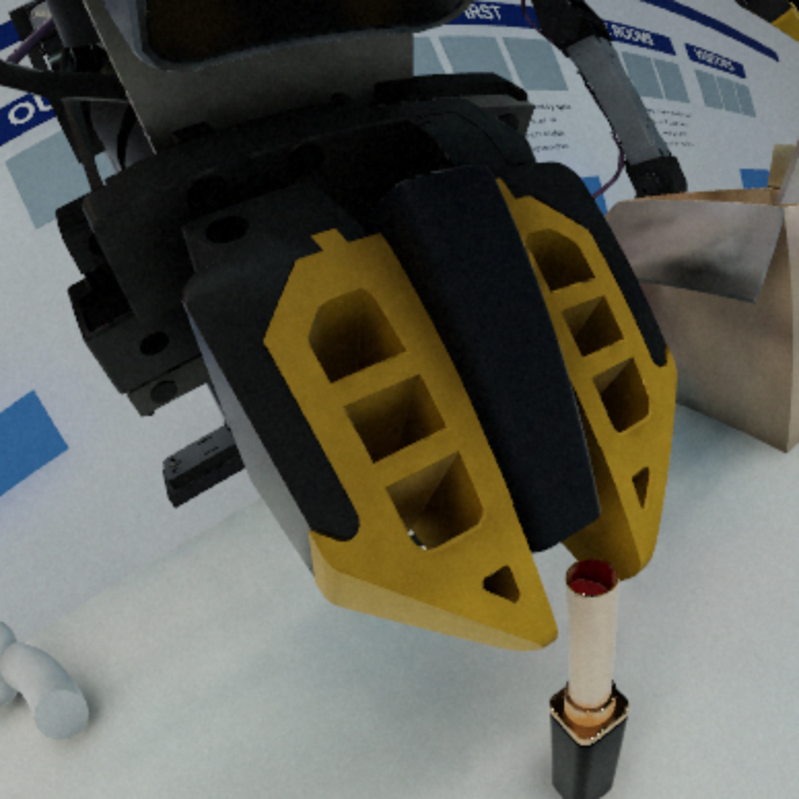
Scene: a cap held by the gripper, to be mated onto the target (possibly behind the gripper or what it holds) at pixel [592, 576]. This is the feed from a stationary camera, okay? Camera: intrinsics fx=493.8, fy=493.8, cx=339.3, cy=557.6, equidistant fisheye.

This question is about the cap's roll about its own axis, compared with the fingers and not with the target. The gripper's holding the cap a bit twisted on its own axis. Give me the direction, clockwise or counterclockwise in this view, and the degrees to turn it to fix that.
Counterclockwise, 3°
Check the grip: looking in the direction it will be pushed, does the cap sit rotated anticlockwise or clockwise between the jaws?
It sits rotated clockwise between the jaws.
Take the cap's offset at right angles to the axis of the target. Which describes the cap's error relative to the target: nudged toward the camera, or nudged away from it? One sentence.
It's nudged away from the camera.
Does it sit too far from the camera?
Yes.
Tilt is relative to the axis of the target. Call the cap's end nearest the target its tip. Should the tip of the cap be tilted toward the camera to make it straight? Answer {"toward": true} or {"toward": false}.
{"toward": false}
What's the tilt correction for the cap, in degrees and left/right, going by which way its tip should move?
6° left
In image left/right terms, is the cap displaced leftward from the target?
Yes
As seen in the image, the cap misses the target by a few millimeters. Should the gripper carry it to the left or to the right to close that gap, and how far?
To the right, 7.1 mm
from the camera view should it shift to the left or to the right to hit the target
to the right
